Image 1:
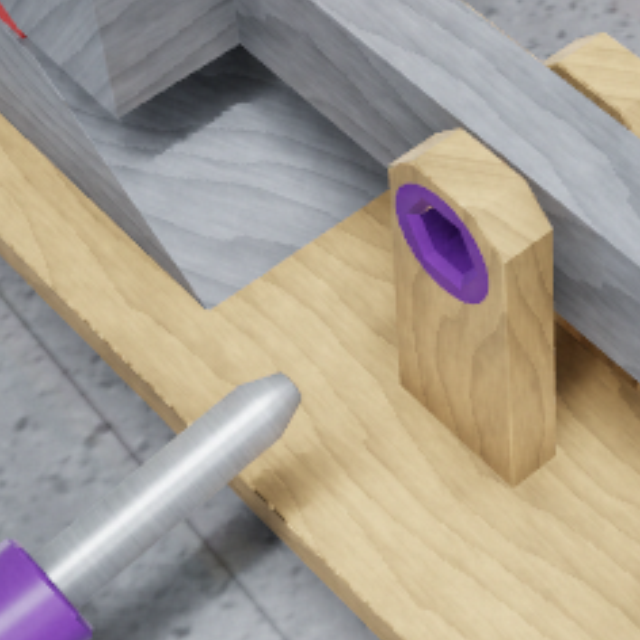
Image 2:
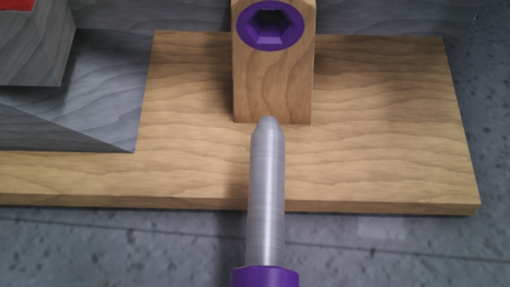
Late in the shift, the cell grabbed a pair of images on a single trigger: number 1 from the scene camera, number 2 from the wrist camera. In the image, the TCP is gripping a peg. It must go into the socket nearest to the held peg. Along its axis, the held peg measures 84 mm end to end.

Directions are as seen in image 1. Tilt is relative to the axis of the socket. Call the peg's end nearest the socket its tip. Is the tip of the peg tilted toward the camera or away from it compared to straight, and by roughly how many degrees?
Toward the camera, 9.1°
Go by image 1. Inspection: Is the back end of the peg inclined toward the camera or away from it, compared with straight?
The back end is inclined 9.1° away from the camera.
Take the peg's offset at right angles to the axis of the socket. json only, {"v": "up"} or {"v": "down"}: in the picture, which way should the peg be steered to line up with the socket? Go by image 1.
{"v": "up"}
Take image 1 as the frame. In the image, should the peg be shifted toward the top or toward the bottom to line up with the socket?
Toward the top
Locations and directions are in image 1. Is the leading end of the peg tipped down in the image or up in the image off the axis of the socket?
up
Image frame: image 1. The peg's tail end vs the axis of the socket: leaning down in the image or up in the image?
down
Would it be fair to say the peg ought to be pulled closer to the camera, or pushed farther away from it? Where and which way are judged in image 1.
pulled
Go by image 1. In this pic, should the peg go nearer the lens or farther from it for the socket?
Nearer
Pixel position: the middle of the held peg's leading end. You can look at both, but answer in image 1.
x=292, y=384
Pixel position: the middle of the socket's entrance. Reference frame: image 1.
x=443, y=243
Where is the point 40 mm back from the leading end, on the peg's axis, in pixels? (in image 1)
x=27, y=606
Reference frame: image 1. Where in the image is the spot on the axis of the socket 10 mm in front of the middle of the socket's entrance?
x=380, y=287
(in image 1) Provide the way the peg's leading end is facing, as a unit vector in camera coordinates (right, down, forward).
[0.74, -0.64, 0.21]
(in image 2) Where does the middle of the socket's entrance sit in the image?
x=270, y=26
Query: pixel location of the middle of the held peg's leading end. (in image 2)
x=268, y=119
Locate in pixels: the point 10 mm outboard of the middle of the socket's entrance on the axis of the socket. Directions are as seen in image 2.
x=270, y=55
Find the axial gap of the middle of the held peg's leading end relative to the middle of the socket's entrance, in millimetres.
24.1 mm
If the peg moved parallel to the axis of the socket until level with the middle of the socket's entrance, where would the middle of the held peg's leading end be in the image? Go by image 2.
x=269, y=45
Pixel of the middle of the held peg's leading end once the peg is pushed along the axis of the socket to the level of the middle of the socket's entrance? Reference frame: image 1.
x=443, y=277
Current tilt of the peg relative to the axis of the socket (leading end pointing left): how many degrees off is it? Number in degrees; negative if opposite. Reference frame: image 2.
-1.1
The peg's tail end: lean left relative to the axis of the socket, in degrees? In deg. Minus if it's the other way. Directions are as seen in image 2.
1.1
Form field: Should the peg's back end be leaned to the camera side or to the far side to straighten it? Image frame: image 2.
The back end should be leaned 10.1° to the camera side.
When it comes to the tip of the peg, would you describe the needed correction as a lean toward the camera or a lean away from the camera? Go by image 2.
Away
